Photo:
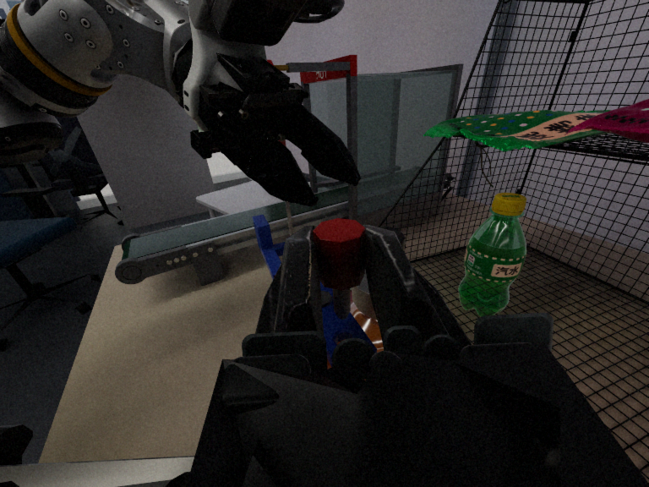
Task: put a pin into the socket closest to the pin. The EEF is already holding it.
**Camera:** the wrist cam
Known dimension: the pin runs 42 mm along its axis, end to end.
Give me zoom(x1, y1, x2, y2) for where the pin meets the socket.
zoom(270, 250, 390, 370)
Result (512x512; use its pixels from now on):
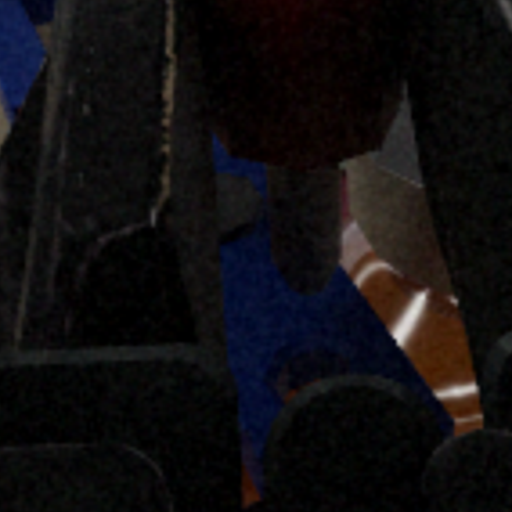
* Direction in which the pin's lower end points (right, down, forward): [0.06, 0.86, 0.50]
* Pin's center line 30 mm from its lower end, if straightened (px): (297, 29)
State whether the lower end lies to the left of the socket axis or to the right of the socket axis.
Left
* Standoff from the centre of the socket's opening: 0.51 cm
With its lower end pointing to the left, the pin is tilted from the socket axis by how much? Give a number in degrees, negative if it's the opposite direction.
0
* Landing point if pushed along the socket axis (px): (309, 318)
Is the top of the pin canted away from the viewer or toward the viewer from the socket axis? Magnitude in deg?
Toward, 1°
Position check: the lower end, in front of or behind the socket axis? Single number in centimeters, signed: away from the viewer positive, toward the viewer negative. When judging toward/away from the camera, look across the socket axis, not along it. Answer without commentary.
0.75
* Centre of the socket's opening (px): (320, 377)
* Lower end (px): (307, 281)
